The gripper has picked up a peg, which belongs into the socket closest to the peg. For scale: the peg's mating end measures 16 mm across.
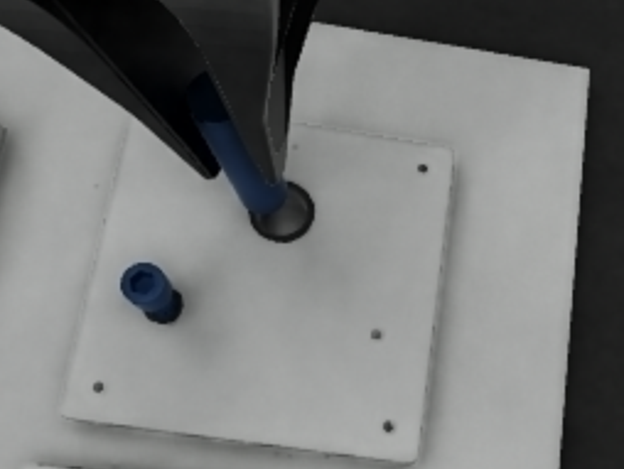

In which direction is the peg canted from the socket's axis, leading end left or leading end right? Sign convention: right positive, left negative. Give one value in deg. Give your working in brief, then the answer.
Leading end at x=263, y=192
30 mm back along its center line: x=239, y=141
If it were straight, that would be at x=247, y=140
The difference has a component of 7.9 px left
At about 3.62 px/mm, that's 7.9 / 3.62 = 2.2 mm
Its top leans asin(2.2 / 30) = 4° that way, so its leading end points right
Answer: 4
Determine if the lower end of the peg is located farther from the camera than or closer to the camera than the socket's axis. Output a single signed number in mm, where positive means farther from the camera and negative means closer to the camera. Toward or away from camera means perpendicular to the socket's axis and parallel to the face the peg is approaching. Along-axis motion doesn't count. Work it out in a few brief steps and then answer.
Leading end at x=263, y=192, socket at x=281, y=211
Gap along the axis ≈ 4.1 mm
Pushed straight in, it lands at x=265, y=198
Its miss has a component of 16.2 px farther from the camera
Scale that way ≈ 2.8 px/mm
Offset = 16.2 / 2.8 = 5.8 mm
Answer: 5.8
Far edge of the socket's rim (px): x=274, y=188
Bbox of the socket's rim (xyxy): [255, 187, 307, 235]
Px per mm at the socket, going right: 3.0
